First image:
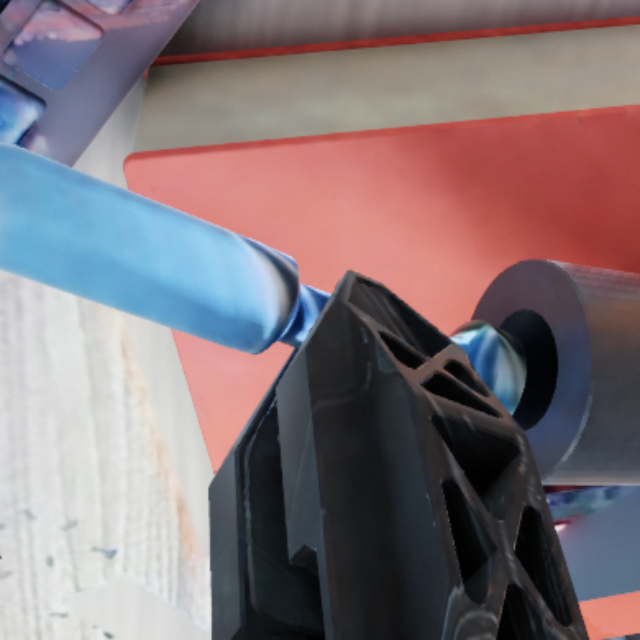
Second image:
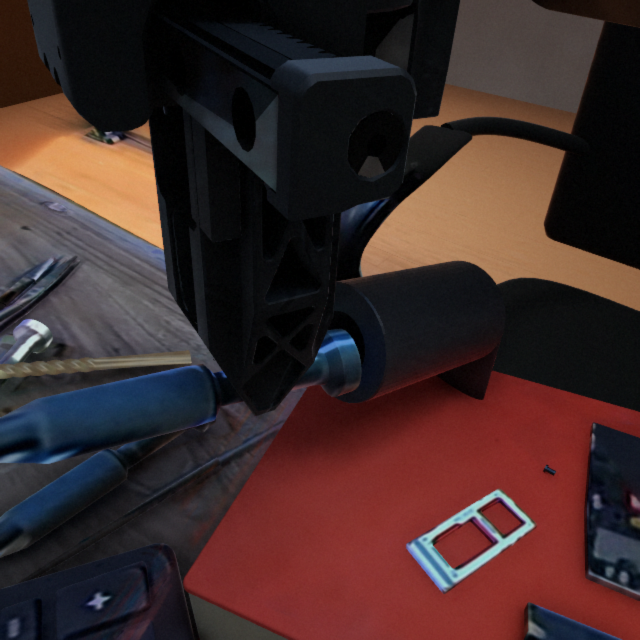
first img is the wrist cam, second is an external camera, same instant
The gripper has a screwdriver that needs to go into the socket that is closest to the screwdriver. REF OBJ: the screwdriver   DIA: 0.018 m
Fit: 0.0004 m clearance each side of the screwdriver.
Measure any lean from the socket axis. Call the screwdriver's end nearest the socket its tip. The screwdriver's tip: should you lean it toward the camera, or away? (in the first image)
toward
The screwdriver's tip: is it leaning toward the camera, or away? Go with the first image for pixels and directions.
away
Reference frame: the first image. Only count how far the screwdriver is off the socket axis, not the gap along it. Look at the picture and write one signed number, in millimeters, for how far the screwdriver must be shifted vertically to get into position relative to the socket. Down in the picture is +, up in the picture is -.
-2.8 mm
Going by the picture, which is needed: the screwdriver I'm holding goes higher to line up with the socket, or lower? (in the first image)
higher
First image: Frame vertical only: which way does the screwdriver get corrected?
Toward the top
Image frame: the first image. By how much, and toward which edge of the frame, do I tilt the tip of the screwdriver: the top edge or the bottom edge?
14° toward the top edge
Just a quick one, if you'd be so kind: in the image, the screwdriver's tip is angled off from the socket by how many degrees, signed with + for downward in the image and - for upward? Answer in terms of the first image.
+14°
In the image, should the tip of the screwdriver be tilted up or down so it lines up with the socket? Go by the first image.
up
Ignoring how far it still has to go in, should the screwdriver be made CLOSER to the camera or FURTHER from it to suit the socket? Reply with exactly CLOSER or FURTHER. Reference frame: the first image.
CLOSER
